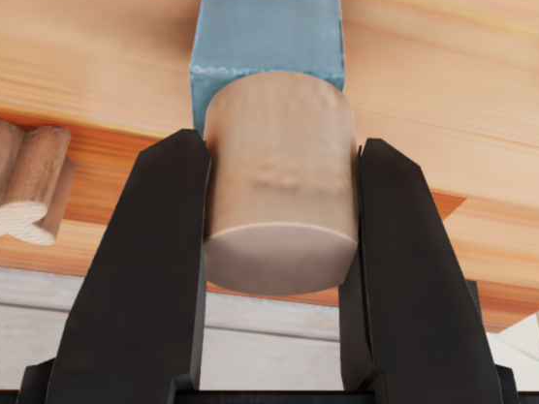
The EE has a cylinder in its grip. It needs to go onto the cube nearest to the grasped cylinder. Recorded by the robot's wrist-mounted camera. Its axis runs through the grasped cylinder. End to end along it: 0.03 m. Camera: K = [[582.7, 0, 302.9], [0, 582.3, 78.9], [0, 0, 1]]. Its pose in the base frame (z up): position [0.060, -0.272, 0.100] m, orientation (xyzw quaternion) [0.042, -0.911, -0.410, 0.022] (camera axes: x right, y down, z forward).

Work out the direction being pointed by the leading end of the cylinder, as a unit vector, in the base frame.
[0.01, -0.02, -1.00]
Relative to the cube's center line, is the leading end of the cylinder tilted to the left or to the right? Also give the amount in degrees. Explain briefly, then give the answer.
Leading end at [280, 117]
30 mm back along its center line: [278, 262]
If it were straight, that would be at [276, 261]
The difference has a component of 2.4 px to the right
At about 6.05 px/mm, that's 2.4 / 6.05 = 0.4 mm
Its tail end leans asin(0.4 / 30) = 1° that way, so its leading end points to the left
Answer: left, 1°
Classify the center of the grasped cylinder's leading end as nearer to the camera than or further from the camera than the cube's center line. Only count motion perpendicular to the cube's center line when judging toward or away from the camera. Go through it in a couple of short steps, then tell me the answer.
Leading end at [280, 117], cube at [264, 123]
Gap along the axis ≈ 0.5 mm
Pushed straight on, it lands at [280, 115]
Its miss has a component of 8.0 px nearer to the camera
Scale that way ≈ 3.03 px/mm
Offset = 8.0 / 3.03 = 2.6 mm
Answer: nearer
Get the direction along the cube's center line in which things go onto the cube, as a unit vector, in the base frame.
[0.00, 0.00, -1.00]
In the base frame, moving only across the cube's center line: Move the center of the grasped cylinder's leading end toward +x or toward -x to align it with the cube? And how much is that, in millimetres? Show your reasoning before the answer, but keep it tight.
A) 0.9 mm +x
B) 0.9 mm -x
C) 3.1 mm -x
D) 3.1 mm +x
Move to the right ≈ -3.2 mm, along [-1.00, -0.03, 0.00]
Move further from the camera ≈ 2.6 mm, along [-0.03, 1.00, 0.00]
x: -3.2 × -1.0 + 2.6 × -0.03 = 3.1 mm
Answer: D
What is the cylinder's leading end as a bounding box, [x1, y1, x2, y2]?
[206, 69, 353, 157]
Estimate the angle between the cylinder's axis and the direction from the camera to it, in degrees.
53°
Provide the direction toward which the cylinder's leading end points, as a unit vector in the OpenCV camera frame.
[-0.02, -0.76, 0.65]
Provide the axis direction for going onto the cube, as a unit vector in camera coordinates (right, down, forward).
[-0.01, -0.75, 0.66]
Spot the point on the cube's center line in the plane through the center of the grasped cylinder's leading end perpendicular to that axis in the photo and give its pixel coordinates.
[264, 125]
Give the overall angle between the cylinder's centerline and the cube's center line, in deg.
1°
